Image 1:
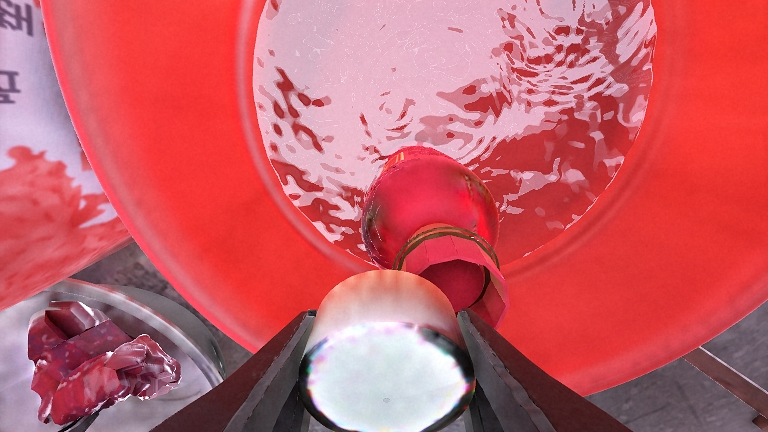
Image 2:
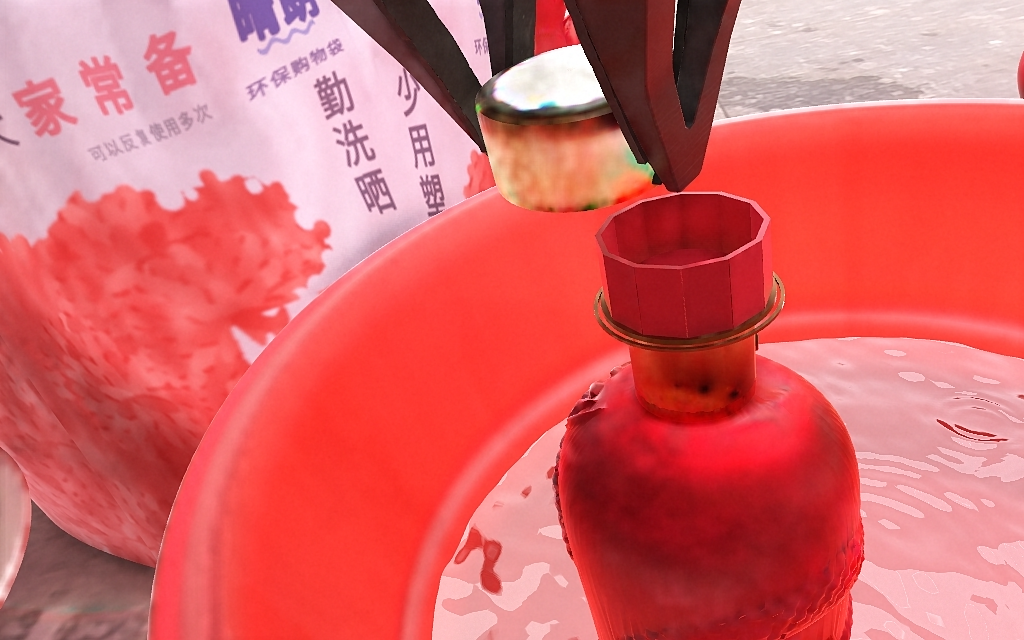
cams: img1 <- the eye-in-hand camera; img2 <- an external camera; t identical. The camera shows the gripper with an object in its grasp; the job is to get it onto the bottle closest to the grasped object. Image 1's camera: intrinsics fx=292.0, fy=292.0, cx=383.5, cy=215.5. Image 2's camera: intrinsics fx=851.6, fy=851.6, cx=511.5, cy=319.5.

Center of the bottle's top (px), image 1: (454, 305)
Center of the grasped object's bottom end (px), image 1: (385, 326)
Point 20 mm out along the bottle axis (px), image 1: (467, 346)
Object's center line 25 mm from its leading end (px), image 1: (385, 401)
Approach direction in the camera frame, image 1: [0.03, -0.33, 0.94]
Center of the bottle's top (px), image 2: (680, 227)
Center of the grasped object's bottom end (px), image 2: (587, 166)
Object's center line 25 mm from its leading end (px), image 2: (570, 67)
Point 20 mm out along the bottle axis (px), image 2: (673, 146)
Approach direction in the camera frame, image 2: [0.18, 0.84, 0.51]
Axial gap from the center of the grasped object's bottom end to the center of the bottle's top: 12.5 mm
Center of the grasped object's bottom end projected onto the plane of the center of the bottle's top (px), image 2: (594, 212)
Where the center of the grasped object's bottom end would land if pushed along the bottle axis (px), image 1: (386, 303)
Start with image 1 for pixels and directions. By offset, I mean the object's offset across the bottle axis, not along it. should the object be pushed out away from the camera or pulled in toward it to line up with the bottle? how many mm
pushed out away from the camera, 4.0 mm
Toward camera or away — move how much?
4.0 mm away from the camera.
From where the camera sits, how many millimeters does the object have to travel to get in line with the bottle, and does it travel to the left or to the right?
24.5 mm, to the right
